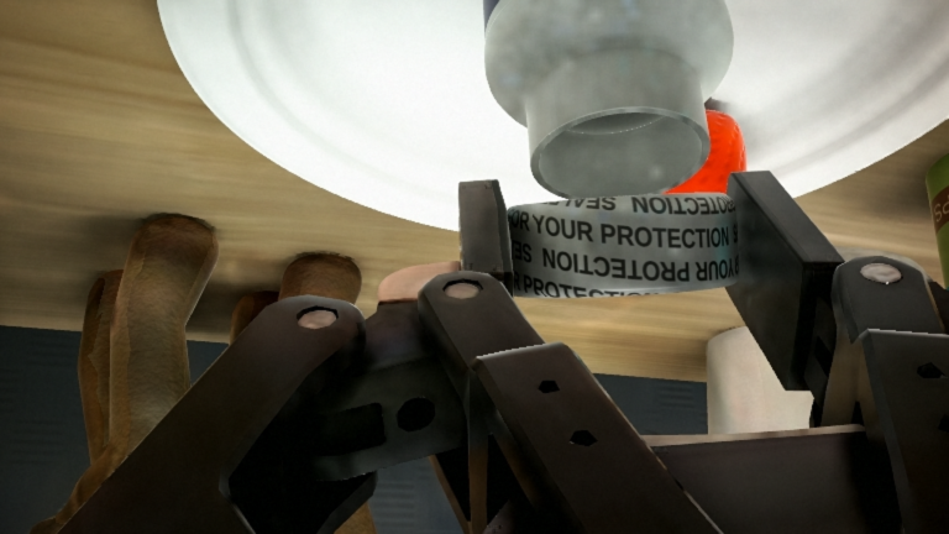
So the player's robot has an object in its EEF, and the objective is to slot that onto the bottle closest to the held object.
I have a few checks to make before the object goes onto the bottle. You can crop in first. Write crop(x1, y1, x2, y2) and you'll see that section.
crop(420, 10, 790, 380)
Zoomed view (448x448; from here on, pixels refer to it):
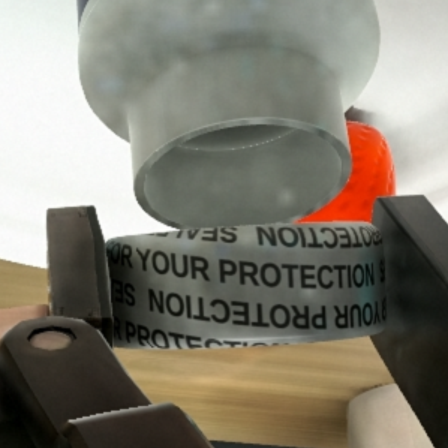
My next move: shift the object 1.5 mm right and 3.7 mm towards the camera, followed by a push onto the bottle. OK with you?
No. That move goes the wrong way. Swing the object's tail end 3° right and 27° towards the camera, pivoting on its leading end. Shift the object 1.5 mm right and 3.7 mm away from the camera. Then slide it straight on.
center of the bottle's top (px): (242, 181)
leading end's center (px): (236, 230)
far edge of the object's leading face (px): (241, 234)
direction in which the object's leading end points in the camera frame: [-0.06, -1.00, -0.03]
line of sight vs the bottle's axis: 59°
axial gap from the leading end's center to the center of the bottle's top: 10.1 mm
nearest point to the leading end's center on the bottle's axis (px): (249, 241)
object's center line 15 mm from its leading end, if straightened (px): (247, 327)
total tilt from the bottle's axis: 27°
